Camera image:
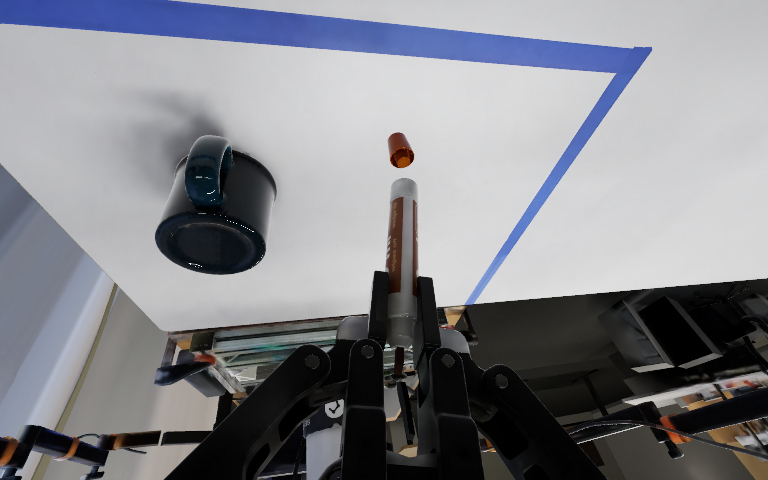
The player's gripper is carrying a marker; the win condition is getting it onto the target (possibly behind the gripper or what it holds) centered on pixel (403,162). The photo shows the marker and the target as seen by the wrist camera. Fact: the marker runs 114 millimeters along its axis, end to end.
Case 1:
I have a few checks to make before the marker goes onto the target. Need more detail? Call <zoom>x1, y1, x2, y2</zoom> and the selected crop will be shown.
<zoom>350, 130, 470, 250</zoom>
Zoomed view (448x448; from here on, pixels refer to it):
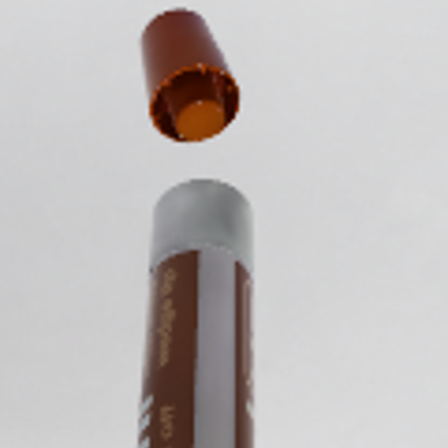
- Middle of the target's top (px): (200, 122)
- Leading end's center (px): (203, 218)
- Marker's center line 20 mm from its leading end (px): (200, 300)
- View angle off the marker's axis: 41°
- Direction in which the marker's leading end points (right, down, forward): [0.06, -0.77, 0.64]
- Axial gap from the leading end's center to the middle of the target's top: 32 mm
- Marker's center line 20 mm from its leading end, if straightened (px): (227, 299)
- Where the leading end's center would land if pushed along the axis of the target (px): (169, 107)
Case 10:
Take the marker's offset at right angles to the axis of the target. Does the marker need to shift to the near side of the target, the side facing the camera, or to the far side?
far
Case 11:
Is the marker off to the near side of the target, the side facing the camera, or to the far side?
near
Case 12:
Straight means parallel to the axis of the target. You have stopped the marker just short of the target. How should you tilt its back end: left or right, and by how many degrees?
Right, 12°
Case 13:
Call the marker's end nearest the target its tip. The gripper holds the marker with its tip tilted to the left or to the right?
The tip is tilted to the right.
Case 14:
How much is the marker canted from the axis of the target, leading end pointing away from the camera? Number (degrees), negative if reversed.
4
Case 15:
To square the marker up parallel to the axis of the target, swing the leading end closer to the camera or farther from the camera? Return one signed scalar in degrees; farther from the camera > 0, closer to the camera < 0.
-4
